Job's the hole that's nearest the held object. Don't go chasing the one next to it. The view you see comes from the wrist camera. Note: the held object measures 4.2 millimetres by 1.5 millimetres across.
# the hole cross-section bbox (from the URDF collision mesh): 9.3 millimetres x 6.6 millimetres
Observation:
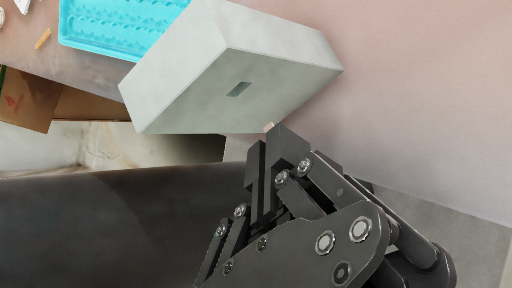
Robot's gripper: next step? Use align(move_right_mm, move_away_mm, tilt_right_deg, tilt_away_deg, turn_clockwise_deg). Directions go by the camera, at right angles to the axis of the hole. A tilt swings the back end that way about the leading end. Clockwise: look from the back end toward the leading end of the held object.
align(-3.5, -6.5, -7, -8, -7)
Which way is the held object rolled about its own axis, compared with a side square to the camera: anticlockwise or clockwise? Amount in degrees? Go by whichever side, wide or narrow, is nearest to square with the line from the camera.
Unclear from this view: somewhere between 16° anticlockwise and 58° anticlockwise. I'd look again from closer, or from another side.
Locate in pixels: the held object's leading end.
[267, 125]
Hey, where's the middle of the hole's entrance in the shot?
[238, 89]
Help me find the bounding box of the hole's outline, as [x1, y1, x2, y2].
[224, 81, 252, 97]
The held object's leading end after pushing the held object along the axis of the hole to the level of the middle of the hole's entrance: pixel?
[250, 91]
